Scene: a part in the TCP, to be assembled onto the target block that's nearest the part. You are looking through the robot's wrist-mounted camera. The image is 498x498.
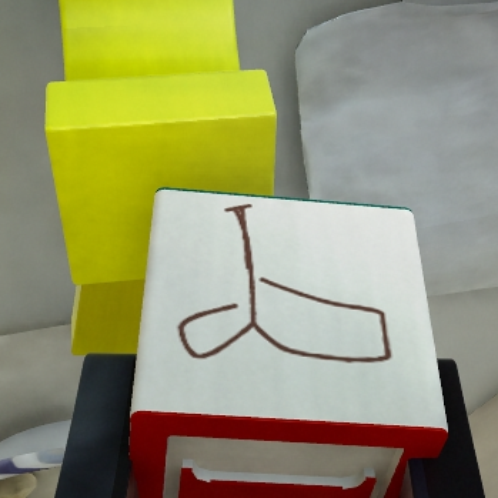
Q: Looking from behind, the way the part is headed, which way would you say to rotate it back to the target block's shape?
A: Counterclockwise.
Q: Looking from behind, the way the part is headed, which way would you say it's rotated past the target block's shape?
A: Clockwise.
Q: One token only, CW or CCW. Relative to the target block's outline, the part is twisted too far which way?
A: CW
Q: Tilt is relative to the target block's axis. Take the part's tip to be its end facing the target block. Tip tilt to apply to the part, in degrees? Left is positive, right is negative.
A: +7.6°
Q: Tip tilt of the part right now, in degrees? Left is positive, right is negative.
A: -7.6°
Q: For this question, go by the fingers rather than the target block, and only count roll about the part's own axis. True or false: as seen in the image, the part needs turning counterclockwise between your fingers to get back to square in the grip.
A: True
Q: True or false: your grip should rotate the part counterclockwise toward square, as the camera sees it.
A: True
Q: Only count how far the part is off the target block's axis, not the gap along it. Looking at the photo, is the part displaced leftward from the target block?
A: No
